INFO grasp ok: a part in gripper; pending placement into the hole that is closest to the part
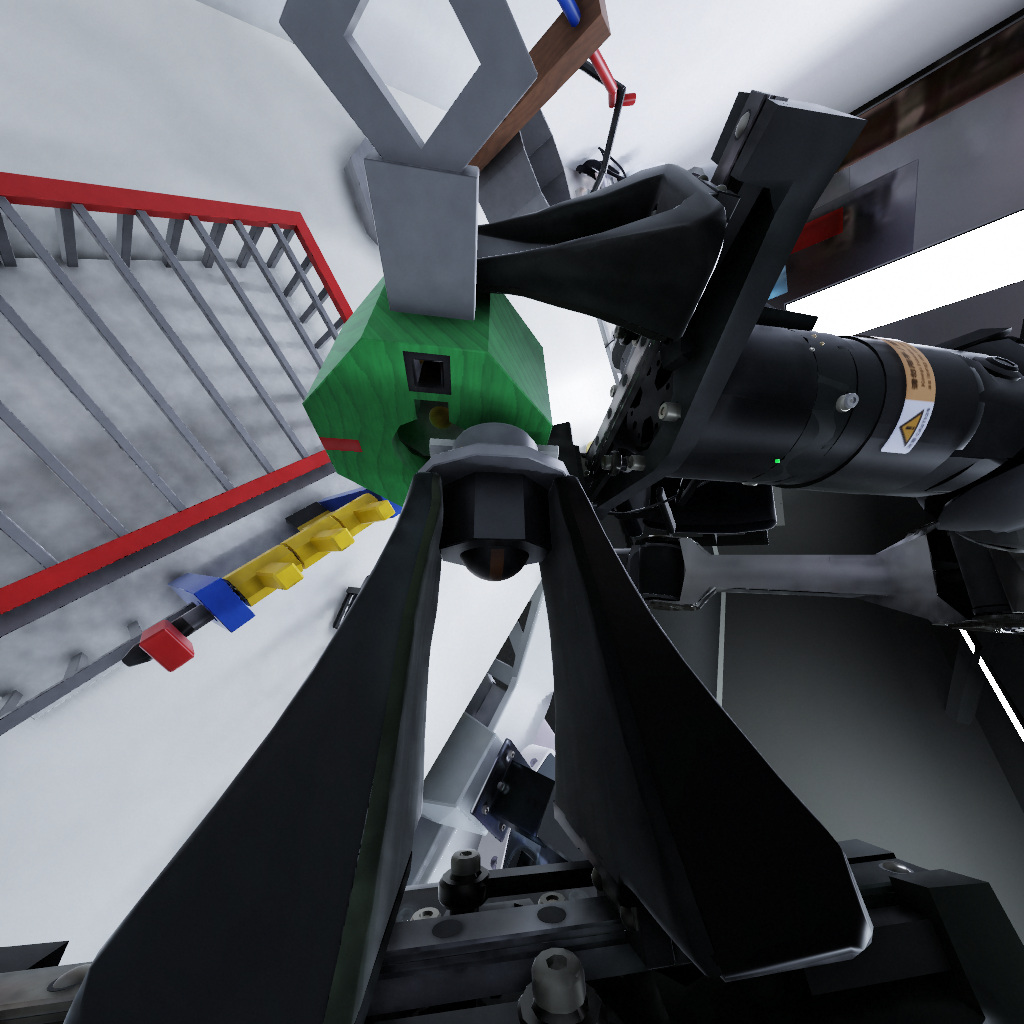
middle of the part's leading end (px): (494, 445)
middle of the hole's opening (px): (436, 451)
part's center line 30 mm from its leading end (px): (494, 548)
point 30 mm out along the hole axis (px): (423, 538)
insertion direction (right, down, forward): [-0.02, -0.84, 0.55]
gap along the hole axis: 3.7 mm
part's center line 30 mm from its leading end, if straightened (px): (493, 539)

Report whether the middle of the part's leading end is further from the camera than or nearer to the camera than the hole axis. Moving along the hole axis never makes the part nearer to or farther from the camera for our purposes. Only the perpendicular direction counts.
nearer

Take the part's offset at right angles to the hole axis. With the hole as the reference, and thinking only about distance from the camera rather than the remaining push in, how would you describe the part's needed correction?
Further from the camera

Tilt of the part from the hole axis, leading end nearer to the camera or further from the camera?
nearer

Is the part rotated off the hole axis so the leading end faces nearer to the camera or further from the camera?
nearer

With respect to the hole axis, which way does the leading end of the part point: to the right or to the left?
left

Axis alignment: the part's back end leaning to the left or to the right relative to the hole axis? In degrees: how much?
right, 2°

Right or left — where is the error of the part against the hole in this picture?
Right

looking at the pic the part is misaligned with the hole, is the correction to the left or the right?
to the left
